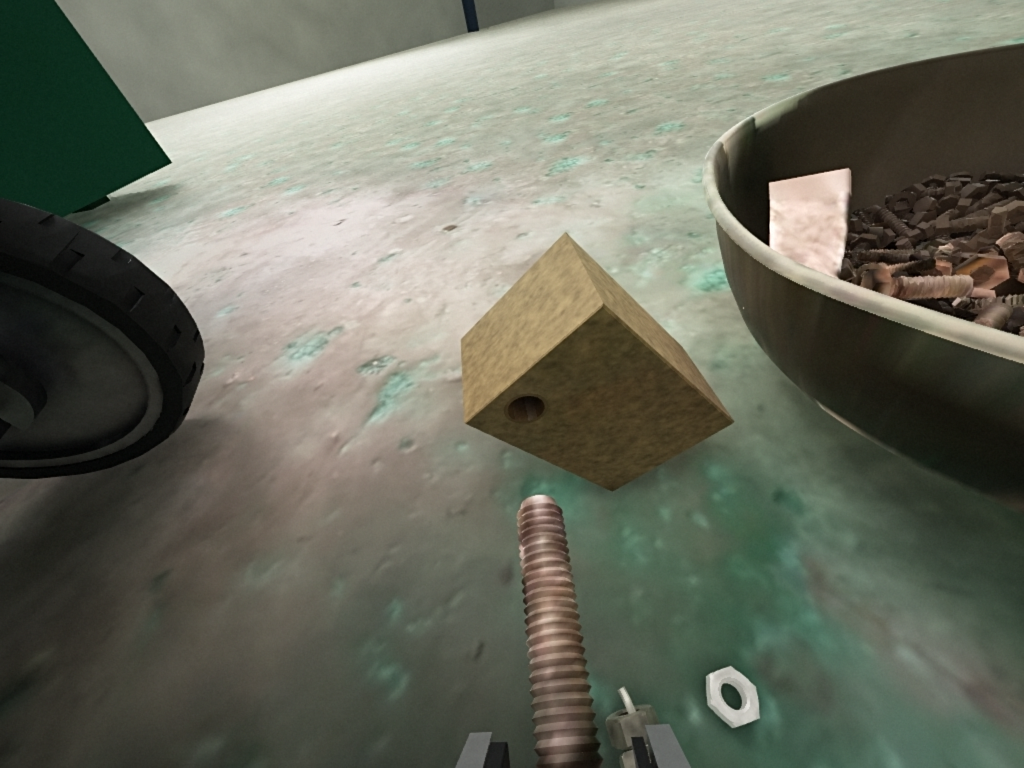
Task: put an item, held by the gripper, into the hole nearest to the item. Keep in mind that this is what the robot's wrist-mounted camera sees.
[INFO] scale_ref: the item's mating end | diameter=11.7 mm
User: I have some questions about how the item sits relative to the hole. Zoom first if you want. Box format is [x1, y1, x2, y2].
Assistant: [320, 290, 720, 690]
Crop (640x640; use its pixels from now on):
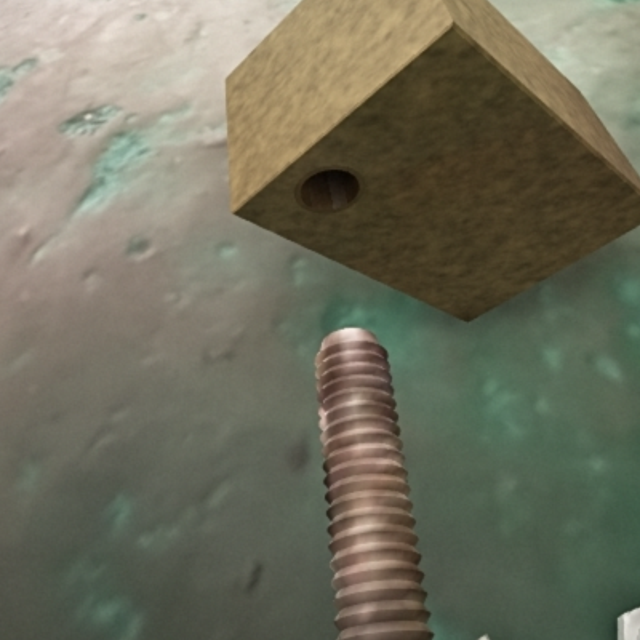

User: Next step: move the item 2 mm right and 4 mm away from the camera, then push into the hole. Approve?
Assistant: Not yet. Swing the item's back end 3° right, pivoting on its leading end. Then make that move, and push it straight in.

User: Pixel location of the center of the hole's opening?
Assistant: (329, 190)

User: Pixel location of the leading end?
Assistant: (349, 342)

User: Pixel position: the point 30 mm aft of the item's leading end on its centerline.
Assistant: (375, 560)

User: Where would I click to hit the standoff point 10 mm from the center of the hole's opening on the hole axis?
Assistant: (337, 228)

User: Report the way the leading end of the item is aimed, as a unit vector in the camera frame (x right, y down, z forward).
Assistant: [-0.06, -0.70, 0.71]

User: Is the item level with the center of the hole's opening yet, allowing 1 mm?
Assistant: No

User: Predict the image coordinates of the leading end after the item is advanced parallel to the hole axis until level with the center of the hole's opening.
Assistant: (319, 180)
